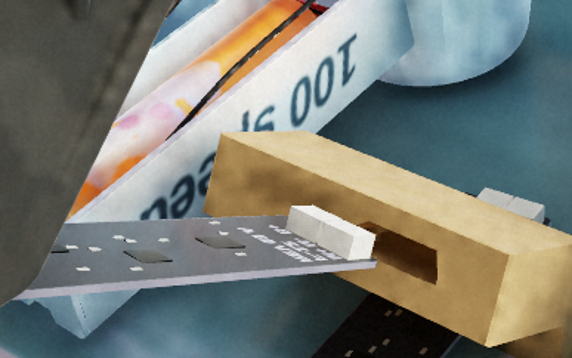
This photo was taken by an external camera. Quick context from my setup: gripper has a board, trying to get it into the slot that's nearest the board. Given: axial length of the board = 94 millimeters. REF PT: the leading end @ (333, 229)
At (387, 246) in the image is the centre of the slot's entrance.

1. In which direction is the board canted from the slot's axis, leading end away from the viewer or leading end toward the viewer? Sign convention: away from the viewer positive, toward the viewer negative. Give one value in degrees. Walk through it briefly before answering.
If it were straight, the board would be seen about 36° from end-on
It's seen about 40° from end-on
Its rear end leans 40 - 36 = 4° away from the viewer, so its leading end points toward the viewer
Final answer: -4
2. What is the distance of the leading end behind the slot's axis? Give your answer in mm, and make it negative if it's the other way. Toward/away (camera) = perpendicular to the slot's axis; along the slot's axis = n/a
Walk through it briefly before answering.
Leading end at (333, 229), slot at (387, 246)
Gap along the axis ≈ 13.0 mm
Pushed straight in, it lands at (381, 223)
Its miss has a component of 1.9 px away from the viewer
Scale that way ≈ 5.18 px/mm
Offset = 1.9 / 5.18 = 0.4 mm
Final answer: 0.4
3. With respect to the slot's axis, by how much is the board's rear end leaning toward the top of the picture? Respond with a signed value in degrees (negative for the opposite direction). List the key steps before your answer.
Leading end at (333, 229)
50 mm back along its center line: (73, 242)
If it were straight, that would be at (93, 258)
The difference has a component of 19.3 px toward the top of the picture
At about 8.19 px/mm, that's 19.3 / 8.19 = 2.4 mm
Its rear end leans asin(2.4 / 50) = 3° that way, so its leading end points toward the bottom of the picture
Final answer: 3
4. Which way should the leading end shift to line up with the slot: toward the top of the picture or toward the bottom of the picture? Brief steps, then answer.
Leading end at (333, 229), slot at (387, 246)
Gap along the axis ≈ 13.0 mm
Pushed straight in, it lands at (381, 223)
Its miss has a component of 23.8 px toward the top of the picture
Scale that way ≈ 6.32 px/mm
Offset = 23.8 / 6.32 = 3.8 mm
Final answer: down
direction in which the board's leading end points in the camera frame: [0.67, 0.06, 0.74]
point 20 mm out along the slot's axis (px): (311, 257)
